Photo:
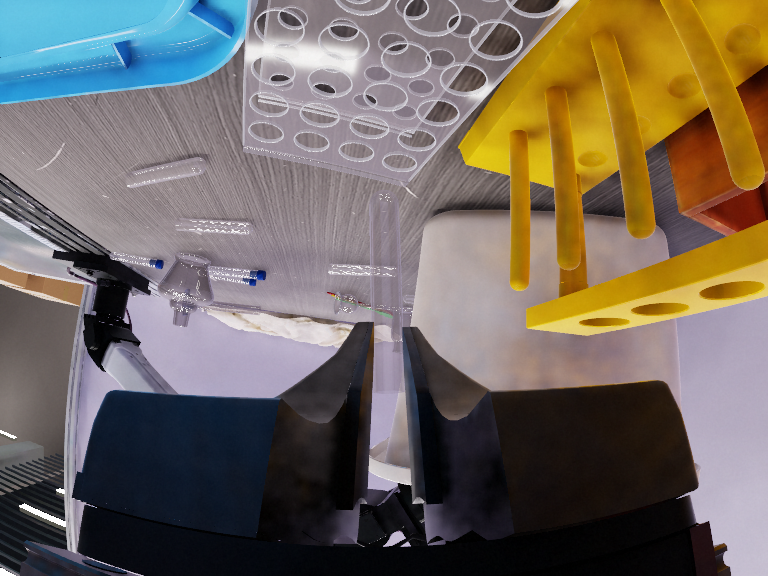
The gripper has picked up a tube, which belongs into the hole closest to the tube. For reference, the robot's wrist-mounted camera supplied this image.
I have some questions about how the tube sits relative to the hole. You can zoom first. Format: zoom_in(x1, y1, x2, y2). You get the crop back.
zoom_in(310, 110, 500, 300)
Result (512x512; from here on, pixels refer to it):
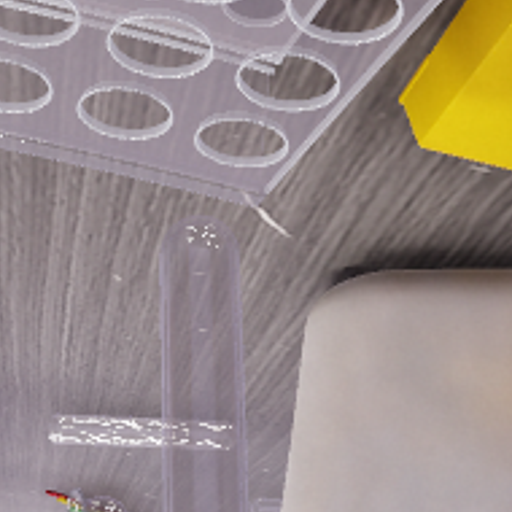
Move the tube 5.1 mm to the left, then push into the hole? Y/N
No. That move goes the wrong way. Tilt the tube's tail end 7° to the left and 4° toward the viewer, pivoting on its leading end. Shift the tube 5.1 mm to the right. Then push it straight in.
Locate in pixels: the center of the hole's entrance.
(241, 144)
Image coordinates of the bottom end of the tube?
(198, 218)
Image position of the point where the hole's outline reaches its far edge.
(238, 166)
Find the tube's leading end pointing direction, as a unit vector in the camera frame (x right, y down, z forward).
[-0.02, -0.99, 0.15]
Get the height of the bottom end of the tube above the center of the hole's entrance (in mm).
13.8
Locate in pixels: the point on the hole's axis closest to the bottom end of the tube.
(233, 223)
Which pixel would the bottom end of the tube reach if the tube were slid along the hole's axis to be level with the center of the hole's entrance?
(208, 139)
